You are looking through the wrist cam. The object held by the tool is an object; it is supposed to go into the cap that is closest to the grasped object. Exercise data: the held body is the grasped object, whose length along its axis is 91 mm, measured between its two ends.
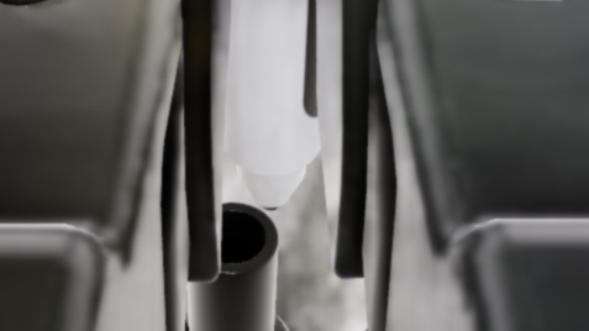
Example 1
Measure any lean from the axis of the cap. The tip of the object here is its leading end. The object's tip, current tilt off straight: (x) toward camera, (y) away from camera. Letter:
y

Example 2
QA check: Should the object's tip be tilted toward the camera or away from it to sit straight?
The tip should be tilted 12° toward the camera.

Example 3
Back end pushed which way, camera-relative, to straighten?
Away from the camera.

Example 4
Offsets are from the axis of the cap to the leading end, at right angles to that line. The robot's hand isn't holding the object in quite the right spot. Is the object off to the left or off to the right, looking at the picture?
It's off to the right.

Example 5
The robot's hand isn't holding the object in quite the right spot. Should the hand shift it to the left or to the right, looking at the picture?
It should shift it to the left.

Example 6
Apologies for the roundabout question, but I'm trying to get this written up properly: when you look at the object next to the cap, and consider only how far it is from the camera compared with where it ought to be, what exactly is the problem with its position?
It's too close to the camera
